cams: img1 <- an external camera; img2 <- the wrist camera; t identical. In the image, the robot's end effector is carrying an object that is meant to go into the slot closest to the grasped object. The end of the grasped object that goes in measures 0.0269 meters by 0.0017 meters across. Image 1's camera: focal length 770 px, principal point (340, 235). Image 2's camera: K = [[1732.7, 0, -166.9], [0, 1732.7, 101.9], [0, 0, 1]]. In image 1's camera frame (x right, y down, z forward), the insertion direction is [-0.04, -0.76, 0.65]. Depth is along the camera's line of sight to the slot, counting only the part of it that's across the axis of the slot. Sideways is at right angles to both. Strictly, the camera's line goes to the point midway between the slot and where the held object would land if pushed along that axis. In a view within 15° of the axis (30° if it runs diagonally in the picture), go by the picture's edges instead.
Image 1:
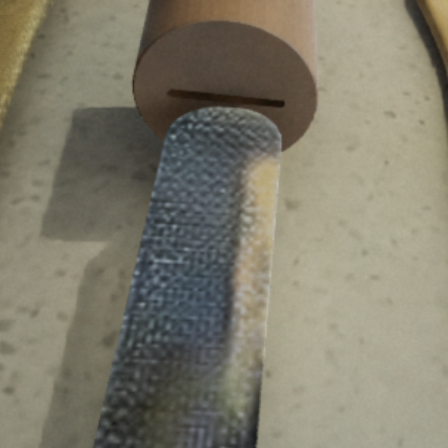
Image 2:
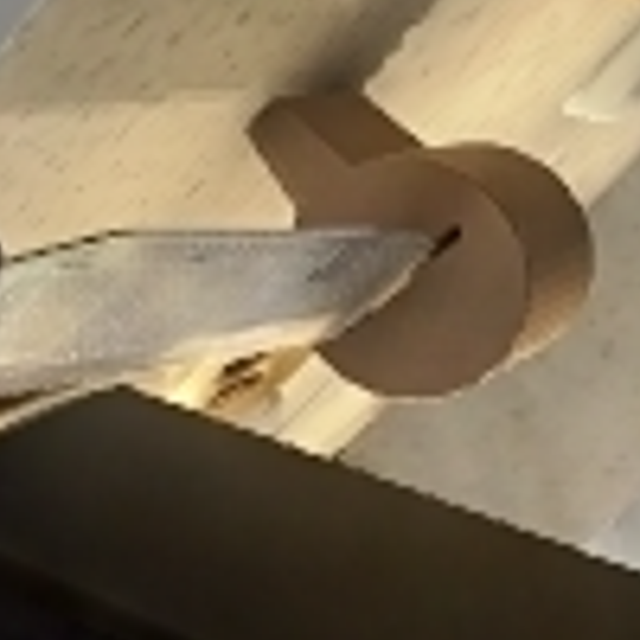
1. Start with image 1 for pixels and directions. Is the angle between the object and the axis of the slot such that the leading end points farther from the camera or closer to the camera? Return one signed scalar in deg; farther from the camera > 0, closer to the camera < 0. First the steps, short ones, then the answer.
If it were straight, the object would be seen about 40° from end-on
It's seen about 43° from end-on
Its back end leans 43 - 40 = 3° farther from the camera, so its leading end points closer to the camera
Final answer: -3
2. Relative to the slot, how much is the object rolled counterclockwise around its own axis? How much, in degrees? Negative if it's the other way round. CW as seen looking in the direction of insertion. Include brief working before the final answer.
Across its leading end, its midline runs from (195, 106) to (258, 109)
Matched to the slot, that would run from (195, 104) to (258, 111)
So it's rolled about 6° counterclockwise
Final answer: 6
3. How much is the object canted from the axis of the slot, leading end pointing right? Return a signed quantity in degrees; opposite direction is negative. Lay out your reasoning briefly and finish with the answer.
Leading end at (226, 108)
50 mm back along its center line: (206, 283)
If it were straight, that would be at (212, 276)
The difference has a component of 5.4 px left
At about 5.25 px/mm, that's 5.4 / 5.25 = 1.0 mm
Its back end leans asin(1.0 / 50) = 1° that way, so its leading end points right
Final answer: 1
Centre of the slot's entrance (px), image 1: (226, 98)
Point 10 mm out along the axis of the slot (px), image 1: (224, 126)
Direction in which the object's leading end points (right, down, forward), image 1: [-0.01, -0.78, 0.62]
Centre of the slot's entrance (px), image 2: (401, 278)
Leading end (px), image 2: (393, 281)
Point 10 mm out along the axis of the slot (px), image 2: (382, 285)
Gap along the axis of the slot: 3.3 mm
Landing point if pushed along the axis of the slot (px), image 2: (399, 279)
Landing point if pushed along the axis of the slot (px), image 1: (227, 99)
